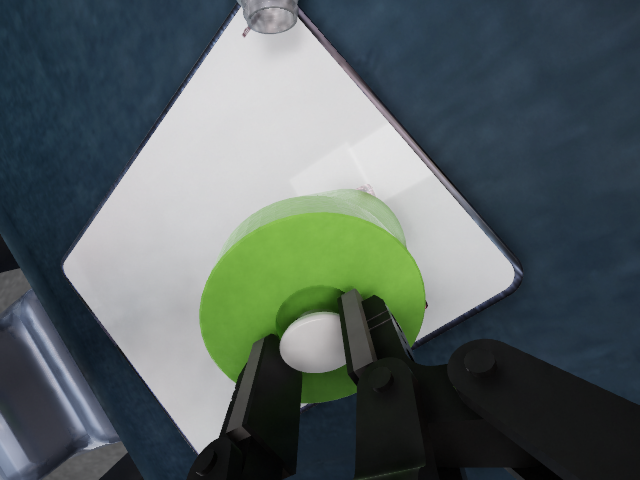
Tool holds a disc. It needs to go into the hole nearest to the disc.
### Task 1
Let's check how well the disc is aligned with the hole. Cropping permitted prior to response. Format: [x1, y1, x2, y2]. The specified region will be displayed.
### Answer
[250, 240, 410, 400]
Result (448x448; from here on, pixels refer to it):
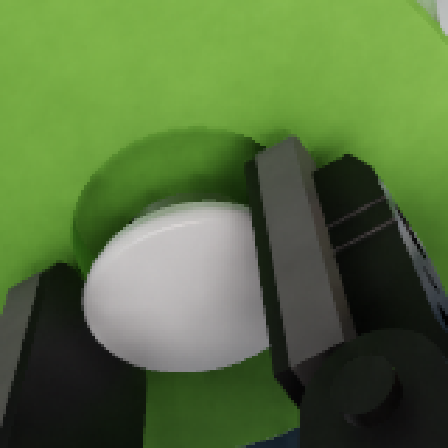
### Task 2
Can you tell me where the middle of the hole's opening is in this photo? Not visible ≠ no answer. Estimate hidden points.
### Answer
(188, 228)
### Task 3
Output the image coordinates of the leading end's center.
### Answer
(190, 245)
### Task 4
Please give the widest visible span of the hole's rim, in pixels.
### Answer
233
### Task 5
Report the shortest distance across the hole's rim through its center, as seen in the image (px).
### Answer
190
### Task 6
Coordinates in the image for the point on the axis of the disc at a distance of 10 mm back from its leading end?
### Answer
(200, 307)
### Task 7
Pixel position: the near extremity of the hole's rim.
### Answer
(170, 129)
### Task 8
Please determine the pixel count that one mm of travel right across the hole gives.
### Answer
7.3
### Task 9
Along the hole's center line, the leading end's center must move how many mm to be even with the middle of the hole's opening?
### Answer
3.7 mm
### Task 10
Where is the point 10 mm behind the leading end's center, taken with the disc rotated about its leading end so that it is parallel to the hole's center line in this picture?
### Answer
(200, 298)
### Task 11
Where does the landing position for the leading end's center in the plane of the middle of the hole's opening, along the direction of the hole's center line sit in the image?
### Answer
(187, 228)
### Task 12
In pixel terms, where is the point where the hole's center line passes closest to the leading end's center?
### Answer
(192, 246)
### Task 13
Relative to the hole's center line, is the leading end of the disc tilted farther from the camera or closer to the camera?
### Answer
Closer
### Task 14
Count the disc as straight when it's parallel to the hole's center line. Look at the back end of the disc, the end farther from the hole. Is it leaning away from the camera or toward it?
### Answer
Away
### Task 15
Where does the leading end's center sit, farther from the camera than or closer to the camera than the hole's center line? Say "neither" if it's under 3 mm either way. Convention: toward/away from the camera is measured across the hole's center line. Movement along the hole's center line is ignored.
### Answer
neither
